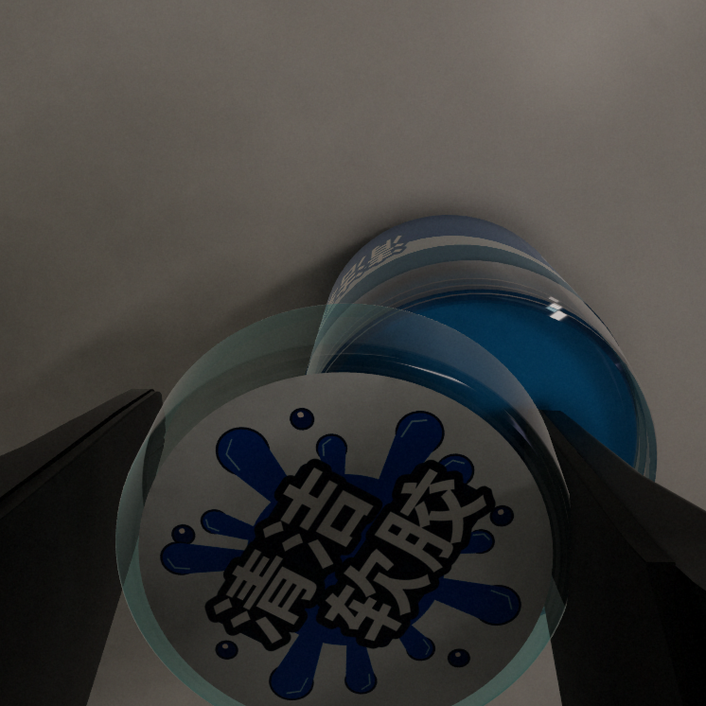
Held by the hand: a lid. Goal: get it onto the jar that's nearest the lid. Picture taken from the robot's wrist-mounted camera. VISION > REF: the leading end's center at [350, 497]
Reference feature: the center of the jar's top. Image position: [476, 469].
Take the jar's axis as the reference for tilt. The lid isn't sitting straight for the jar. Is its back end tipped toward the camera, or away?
Away
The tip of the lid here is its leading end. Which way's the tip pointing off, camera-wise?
Toward the camera.
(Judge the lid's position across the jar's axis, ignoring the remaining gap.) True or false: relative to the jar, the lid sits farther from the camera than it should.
False
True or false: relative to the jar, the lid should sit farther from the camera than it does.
True
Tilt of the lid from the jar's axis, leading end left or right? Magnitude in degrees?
0 deg
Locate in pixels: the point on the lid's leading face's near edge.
[330, 302]
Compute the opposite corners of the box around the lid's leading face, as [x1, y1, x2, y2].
[143, 302, 557, 668]
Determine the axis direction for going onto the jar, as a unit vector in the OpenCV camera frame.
[0.01, -0.19, 0.98]
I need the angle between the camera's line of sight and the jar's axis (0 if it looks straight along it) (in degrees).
28
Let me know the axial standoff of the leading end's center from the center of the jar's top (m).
0.0125
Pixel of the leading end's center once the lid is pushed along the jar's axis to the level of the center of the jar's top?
[353, 460]
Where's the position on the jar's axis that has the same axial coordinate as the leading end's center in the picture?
[485, 507]
